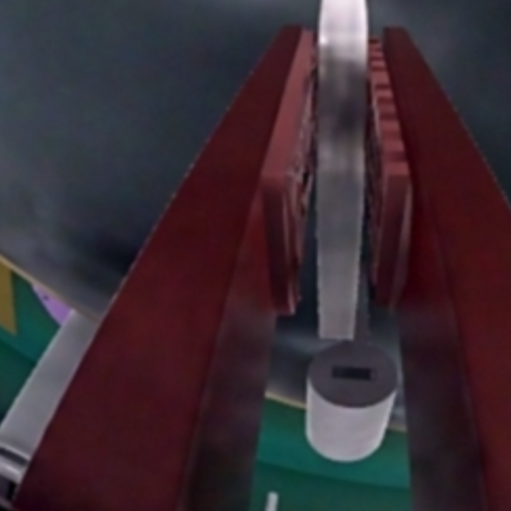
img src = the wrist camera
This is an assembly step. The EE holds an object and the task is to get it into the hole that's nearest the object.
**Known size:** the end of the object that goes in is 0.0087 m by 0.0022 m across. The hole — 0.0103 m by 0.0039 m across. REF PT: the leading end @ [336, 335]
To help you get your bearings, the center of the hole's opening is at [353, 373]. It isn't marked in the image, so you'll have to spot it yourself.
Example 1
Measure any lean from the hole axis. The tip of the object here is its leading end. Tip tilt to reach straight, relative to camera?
2° toward the camera.
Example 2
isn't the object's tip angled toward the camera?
no
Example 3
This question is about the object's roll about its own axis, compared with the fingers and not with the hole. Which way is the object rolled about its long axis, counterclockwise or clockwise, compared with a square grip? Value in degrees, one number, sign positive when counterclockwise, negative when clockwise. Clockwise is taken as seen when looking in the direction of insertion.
-2
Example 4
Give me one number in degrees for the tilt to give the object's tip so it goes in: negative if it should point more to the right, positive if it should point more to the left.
+2°
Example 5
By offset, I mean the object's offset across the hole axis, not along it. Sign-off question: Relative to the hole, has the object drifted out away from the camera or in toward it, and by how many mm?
Out away from the camera, 2 mm
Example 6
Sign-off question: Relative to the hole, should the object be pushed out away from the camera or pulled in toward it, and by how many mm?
In toward the camera, 2 mm
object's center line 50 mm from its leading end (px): [342, 162]
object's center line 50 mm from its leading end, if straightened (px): [351, 159]
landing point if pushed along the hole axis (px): [333, 365]
